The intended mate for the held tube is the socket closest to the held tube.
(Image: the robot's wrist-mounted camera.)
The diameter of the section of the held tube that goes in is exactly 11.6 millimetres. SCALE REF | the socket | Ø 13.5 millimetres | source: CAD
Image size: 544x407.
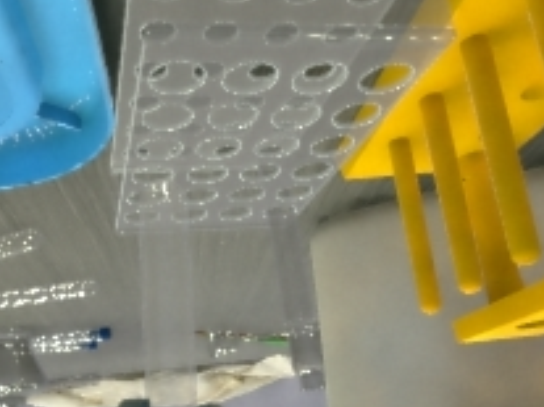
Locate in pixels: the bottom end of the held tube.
(162, 179)
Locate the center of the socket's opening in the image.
(177, 79)
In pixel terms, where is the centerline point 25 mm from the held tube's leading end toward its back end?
(166, 284)
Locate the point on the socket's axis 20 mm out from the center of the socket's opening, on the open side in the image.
(186, 153)
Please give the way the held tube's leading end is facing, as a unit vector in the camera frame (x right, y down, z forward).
[-0.04, -0.99, 0.09]
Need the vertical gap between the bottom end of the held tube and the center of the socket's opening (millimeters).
25.9
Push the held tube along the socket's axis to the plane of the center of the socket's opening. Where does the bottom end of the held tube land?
(152, 82)
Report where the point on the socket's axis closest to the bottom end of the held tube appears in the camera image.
(188, 175)
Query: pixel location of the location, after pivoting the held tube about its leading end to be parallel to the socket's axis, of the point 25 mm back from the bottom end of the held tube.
(173, 281)
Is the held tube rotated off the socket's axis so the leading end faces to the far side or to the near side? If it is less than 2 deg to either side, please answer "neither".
Near side
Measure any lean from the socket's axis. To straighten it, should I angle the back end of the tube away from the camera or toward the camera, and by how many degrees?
Toward the camera, 10 degrees
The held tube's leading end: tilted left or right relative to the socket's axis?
Right
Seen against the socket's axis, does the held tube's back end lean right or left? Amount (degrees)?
4 deg left
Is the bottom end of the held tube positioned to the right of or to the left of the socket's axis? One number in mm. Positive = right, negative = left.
-6.2
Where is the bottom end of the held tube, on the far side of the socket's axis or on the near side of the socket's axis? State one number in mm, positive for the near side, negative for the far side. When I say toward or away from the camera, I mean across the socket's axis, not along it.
-0.2
